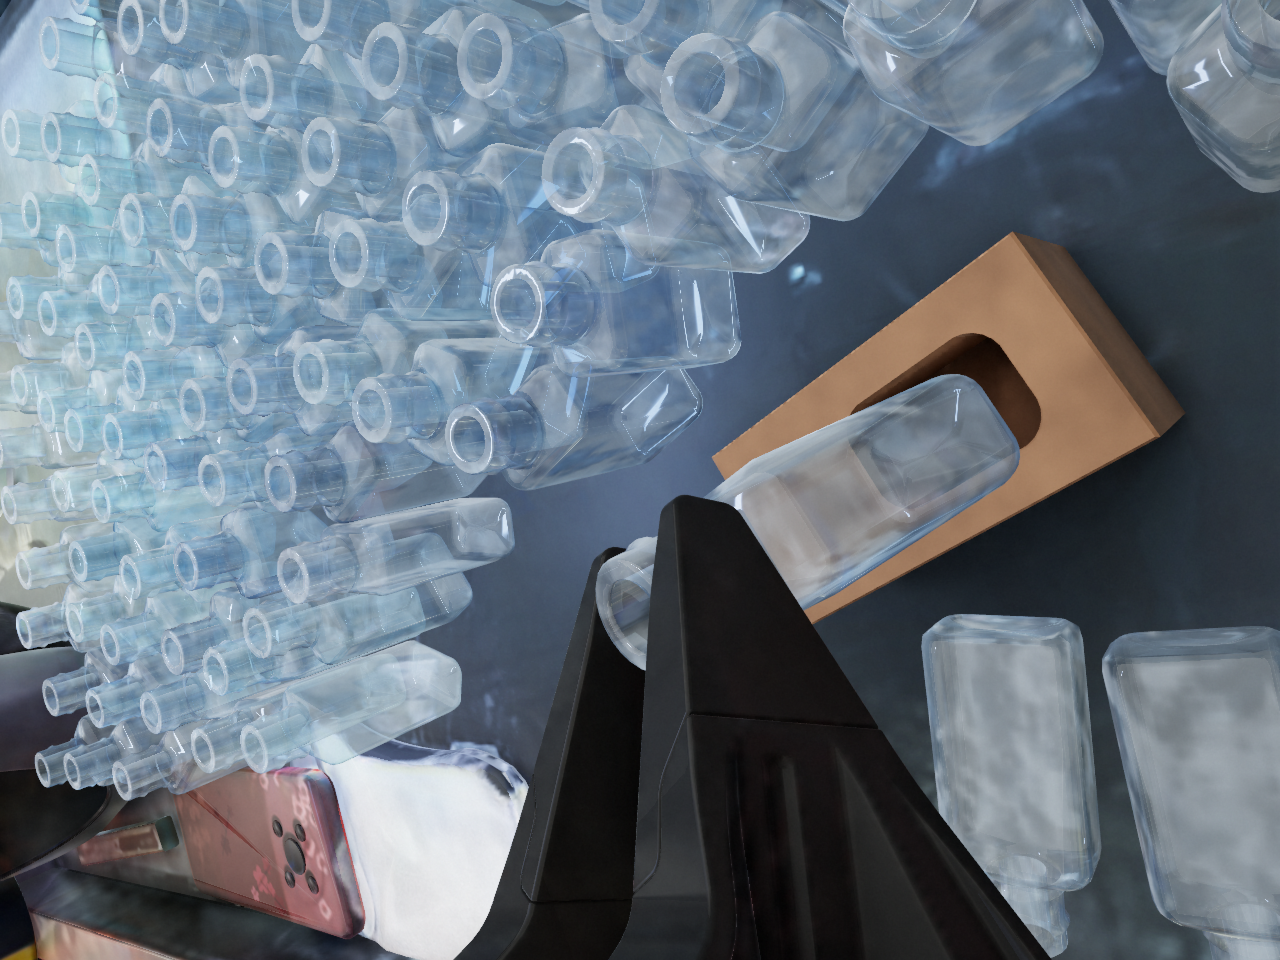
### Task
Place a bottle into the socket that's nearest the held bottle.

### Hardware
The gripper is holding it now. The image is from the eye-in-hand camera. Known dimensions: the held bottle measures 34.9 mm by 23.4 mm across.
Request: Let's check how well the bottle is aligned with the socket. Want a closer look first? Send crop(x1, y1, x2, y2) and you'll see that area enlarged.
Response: crop(530, 160, 1120, 750)
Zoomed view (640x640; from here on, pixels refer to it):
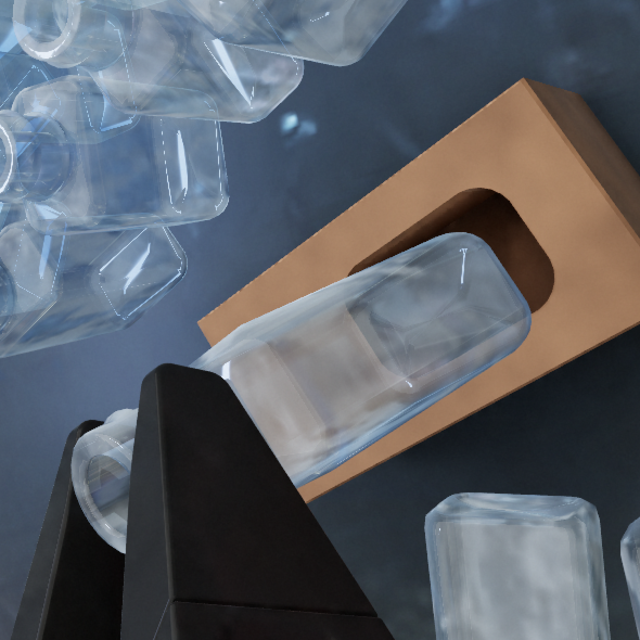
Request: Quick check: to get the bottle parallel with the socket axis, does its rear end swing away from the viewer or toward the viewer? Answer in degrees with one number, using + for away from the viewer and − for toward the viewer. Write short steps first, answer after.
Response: If it were straight, the bottle would be seen about 19° from end-on
It's seen about 35° from end-on
Its rear end leans 35 - 19 = 16° away from the viewer, so its leading end points toward the viewer
=> -16
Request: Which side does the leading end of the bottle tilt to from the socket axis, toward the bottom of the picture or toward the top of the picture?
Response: Up
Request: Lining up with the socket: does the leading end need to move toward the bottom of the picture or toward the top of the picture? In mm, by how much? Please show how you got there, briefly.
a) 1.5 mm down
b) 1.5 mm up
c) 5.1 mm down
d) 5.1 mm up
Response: Leading end at (439, 316), socket at (442, 286)
Gap along the axis ≈ 7.1 mm
Pushed straight in, it lands at (451, 311)
Its miss has a component of 27.0 px toward the bottom of the picture
Scale that way ≈ 5.31 px/mm
Offset = 27.0 / 5.31 = 5.1 mm
=> d
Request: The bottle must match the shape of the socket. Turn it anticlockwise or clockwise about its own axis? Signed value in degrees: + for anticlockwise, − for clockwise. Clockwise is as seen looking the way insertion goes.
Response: 1
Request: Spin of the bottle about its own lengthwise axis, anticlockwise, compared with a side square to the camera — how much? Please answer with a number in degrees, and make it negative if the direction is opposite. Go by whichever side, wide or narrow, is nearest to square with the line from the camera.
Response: 2
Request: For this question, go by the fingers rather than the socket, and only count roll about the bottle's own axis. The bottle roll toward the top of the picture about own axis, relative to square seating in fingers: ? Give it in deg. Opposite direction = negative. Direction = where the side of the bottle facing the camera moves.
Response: 1
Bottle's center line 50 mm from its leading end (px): (265, 412)
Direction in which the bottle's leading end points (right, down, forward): [0.73, -0.31, 0.61]
